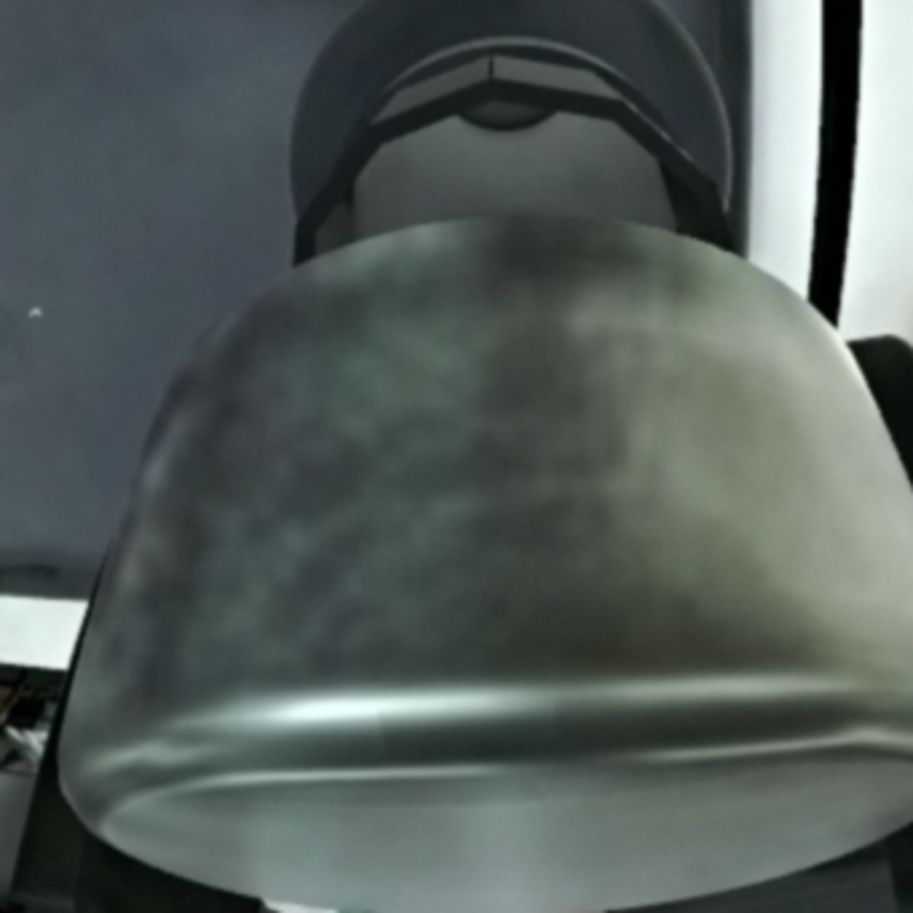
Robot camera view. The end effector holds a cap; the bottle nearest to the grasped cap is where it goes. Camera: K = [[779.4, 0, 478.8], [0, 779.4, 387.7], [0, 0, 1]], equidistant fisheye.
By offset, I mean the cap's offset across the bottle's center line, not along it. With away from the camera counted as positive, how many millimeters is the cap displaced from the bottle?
4 mm

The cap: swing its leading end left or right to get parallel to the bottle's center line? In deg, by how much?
right, 1.3°

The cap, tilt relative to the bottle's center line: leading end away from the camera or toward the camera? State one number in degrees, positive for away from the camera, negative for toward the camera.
-16.1

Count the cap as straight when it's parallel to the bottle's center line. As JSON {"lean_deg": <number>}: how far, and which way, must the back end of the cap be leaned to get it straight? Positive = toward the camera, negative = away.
{"lean_deg": 16.1}

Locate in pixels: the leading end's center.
[514, 522]

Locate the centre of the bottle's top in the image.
[515, 314]

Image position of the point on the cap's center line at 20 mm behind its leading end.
[529, 810]

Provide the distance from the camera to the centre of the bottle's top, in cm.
7.3 cm

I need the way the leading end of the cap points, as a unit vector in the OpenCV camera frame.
[-0.02, -0.71, 0.70]

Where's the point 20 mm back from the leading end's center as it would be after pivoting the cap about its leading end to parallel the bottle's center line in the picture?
[519, 771]
